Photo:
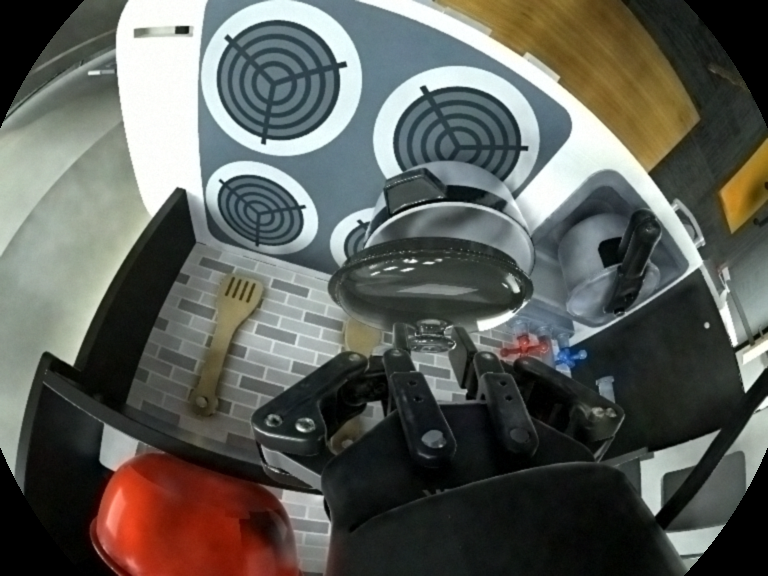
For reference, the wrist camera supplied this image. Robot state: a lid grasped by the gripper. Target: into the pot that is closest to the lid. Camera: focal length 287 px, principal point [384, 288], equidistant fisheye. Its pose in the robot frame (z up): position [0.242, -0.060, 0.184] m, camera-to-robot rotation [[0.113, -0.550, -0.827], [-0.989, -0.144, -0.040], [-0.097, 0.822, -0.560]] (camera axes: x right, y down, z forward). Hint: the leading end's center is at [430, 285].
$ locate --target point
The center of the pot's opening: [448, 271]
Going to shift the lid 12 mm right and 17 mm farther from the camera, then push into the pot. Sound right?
Not yet. Tilt the lid's back end 12 degrees closer to the camera, pivoting on its leading end. Then make that move, and slide it straight in.
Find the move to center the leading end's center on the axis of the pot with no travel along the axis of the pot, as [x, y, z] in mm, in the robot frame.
[-12.4, -16.5, 0.0]
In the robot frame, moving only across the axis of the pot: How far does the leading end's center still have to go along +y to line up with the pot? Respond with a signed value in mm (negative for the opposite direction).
-16
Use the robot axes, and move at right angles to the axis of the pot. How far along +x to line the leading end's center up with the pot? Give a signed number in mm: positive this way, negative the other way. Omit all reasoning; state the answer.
-12
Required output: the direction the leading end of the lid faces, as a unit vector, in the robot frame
[0.20, 0.05, -0.98]
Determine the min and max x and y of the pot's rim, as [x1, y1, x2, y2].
[365, 206, 531, 313]
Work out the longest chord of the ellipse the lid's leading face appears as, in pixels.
184 px
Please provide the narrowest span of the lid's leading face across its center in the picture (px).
77 px
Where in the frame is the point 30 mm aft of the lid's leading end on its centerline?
[430, 333]
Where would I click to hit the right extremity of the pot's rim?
[529, 270]
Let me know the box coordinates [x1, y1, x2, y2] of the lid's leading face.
[338, 236, 522, 313]
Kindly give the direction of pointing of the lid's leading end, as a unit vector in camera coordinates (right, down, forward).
[0.06, -0.92, 0.38]
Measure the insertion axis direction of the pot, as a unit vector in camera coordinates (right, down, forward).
[0.10, -0.82, 0.56]
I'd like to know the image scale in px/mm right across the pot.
1.4
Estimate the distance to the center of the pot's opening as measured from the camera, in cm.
20.4 cm
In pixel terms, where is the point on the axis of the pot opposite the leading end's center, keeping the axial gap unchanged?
[450, 300]
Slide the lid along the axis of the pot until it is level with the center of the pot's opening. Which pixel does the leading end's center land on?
[430, 256]
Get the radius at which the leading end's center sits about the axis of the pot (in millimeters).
21 mm
